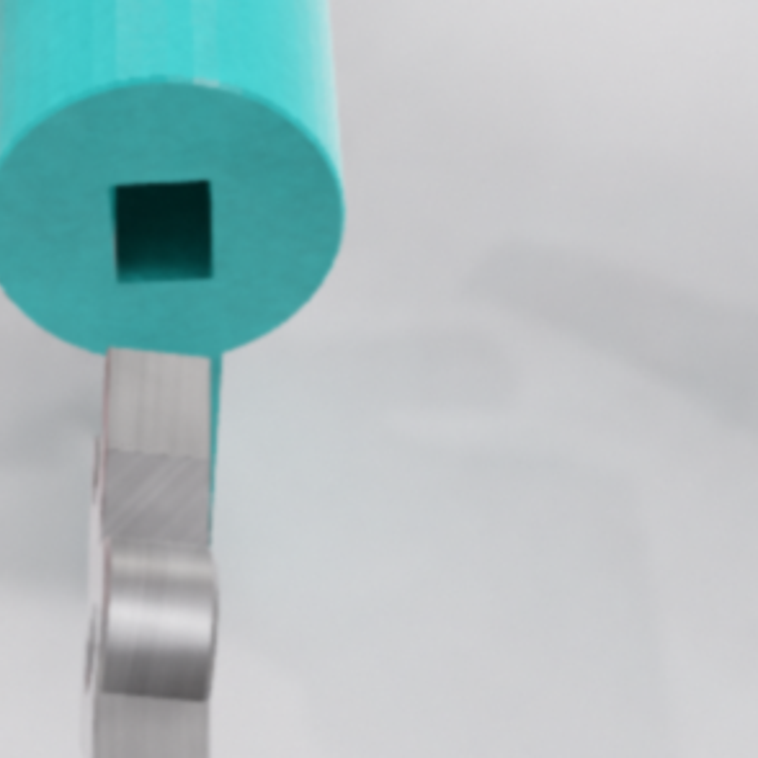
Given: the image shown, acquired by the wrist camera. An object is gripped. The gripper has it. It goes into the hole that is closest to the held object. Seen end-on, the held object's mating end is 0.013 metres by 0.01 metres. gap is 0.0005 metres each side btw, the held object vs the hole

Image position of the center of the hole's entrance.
(162, 233)

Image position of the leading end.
(150, 402)

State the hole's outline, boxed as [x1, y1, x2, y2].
[108, 180, 213, 283]

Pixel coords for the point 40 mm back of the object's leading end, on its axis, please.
(145, 712)

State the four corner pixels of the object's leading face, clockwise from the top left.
(107, 344), (210, 356), (189, 456), (92, 445)

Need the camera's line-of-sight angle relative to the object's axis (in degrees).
41°

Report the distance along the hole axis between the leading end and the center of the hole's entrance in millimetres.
33 mm

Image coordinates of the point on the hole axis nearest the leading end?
(166, 459)

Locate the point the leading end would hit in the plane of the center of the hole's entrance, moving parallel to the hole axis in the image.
(146, 172)

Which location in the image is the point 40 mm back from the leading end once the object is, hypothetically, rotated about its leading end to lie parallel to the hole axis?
(155, 739)

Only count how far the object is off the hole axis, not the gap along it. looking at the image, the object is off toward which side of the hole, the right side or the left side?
the left side

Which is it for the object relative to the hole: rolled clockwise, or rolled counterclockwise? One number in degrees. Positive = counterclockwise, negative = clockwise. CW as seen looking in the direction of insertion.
-10

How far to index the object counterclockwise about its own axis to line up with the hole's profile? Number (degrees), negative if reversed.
10

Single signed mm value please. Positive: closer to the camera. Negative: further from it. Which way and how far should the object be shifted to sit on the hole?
-8

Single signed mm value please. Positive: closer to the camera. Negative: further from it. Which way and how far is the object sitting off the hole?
8

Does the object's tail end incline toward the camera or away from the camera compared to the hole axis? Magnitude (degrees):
toward, 6°

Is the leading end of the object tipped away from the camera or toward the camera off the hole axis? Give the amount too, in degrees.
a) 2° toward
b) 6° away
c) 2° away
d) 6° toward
b

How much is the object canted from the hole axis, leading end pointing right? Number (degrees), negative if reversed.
1
